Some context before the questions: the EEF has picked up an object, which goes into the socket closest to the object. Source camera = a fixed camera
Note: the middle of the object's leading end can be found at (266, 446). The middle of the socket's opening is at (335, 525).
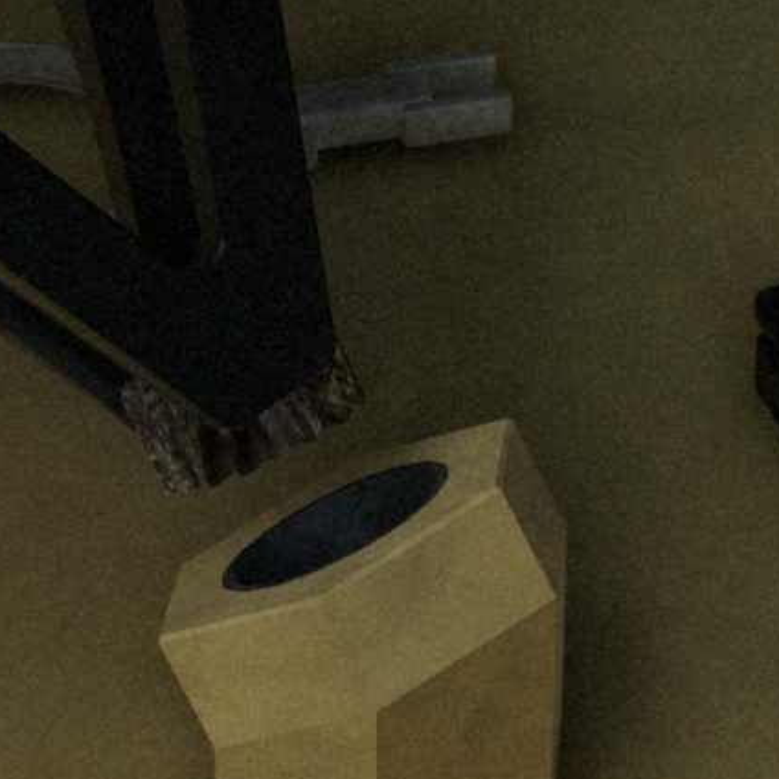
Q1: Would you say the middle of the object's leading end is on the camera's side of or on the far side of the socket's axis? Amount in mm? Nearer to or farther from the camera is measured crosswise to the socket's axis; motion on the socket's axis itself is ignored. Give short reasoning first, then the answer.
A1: Leading end at (266, 446), socket at (335, 525)
Gap along the axis ≈ 8.6 mm
Pushed straight in, it lands at (307, 524)
Its miss has a component of 14.0 px away from the camera
Scale that way ≈ 2.69 px/mm
Offset = 14.0 / 2.69 = 5.2 mm
=> 5.2 mm to the far side

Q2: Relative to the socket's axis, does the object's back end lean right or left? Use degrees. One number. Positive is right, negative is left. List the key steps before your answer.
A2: Leading end at (266, 446)
10 mm back along its center line: (220, 351)
If it were straight, that would be at (218, 354)
The difference has a component of 3.6 px right
At about 10.62 px/mm, that's 3.6 / 10.62 = 0.3 mm
Its back end leans asin(0.3 / 10) = 2° that way, so its leading end points left
=> +2

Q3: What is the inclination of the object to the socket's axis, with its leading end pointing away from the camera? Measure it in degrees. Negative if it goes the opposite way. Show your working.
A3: If it were straight, the object would be seen about 76° from end-on
It's seen about 81° from end-on
Its back end leans 81 - 76 = 5° away from the camera, so its leading end points towards the camera
=> -5
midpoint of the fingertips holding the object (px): (236, 397)
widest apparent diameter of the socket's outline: 228 px
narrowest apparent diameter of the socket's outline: 58 px
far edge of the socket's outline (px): (321, 500)
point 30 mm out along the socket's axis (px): (190, 249)
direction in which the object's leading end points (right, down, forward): [0.42, 0.88, 0.22]
